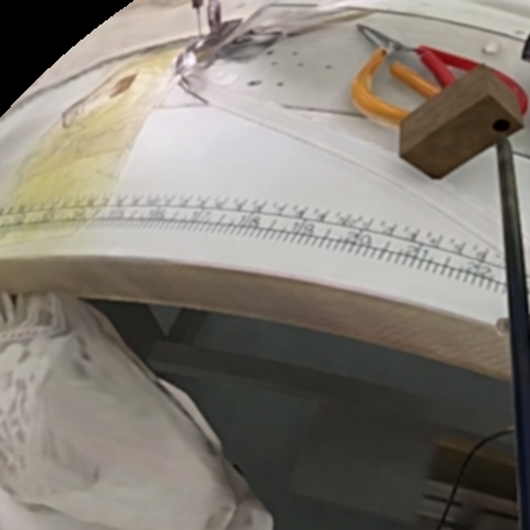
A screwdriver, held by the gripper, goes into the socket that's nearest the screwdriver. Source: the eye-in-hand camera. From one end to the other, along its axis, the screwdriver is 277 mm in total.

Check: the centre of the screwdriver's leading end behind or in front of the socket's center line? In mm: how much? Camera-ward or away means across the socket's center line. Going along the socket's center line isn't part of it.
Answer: behind, 3.5 mm
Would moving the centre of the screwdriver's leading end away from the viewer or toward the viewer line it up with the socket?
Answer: toward
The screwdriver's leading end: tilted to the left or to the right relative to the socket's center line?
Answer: right
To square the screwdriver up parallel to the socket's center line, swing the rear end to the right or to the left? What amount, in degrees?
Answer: right, 3°
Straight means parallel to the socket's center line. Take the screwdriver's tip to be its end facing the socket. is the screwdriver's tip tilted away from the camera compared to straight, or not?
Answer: yes
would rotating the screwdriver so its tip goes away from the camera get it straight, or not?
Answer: no
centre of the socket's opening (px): [501, 125]
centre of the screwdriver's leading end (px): [502, 135]
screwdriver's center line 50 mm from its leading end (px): [506, 196]
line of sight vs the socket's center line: 33°
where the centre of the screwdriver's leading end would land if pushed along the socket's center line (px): [502, 131]
